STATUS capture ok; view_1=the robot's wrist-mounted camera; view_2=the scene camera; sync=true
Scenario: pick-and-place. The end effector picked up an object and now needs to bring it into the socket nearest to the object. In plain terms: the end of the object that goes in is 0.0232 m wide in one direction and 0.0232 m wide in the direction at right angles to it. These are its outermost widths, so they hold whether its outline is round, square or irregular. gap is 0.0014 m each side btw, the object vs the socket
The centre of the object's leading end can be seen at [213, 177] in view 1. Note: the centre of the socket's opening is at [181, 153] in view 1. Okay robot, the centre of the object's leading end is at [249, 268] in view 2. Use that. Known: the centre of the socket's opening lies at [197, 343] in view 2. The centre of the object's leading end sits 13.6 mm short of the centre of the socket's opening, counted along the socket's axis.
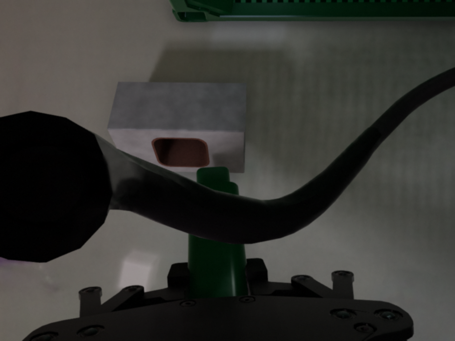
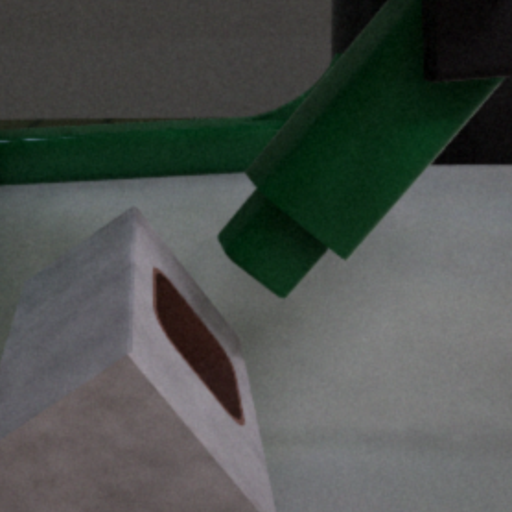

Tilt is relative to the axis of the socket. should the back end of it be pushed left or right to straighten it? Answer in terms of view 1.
left
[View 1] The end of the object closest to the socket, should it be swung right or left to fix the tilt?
It should be swung right.
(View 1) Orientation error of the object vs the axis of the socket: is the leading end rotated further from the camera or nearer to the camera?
Further
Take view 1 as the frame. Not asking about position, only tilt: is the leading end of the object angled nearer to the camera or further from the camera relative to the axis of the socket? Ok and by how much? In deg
15.0 degrees further
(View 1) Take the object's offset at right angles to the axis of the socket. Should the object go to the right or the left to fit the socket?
It should go to the left.
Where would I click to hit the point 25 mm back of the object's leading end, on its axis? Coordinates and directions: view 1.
[215, 217]
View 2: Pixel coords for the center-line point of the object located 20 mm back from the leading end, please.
[313, 192]
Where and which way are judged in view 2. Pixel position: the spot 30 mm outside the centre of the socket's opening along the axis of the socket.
[332, 253]
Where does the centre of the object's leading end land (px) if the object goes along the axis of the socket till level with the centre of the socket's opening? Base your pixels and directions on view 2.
[194, 305]
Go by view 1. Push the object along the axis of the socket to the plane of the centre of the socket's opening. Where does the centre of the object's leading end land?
[214, 154]
